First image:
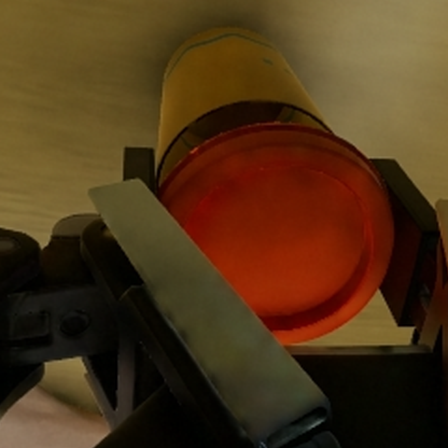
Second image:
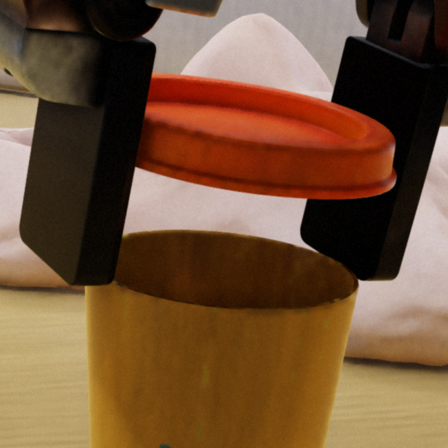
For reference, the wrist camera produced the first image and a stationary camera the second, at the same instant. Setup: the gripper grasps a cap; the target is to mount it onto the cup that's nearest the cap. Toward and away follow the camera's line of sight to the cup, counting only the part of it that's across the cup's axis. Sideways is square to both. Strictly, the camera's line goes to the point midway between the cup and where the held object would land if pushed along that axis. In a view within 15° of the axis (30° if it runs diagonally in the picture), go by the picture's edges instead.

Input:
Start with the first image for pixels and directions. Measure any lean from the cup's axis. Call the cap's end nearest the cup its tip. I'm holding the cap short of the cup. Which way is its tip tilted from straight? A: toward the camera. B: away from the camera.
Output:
B
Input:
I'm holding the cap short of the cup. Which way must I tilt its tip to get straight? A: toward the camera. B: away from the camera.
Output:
A
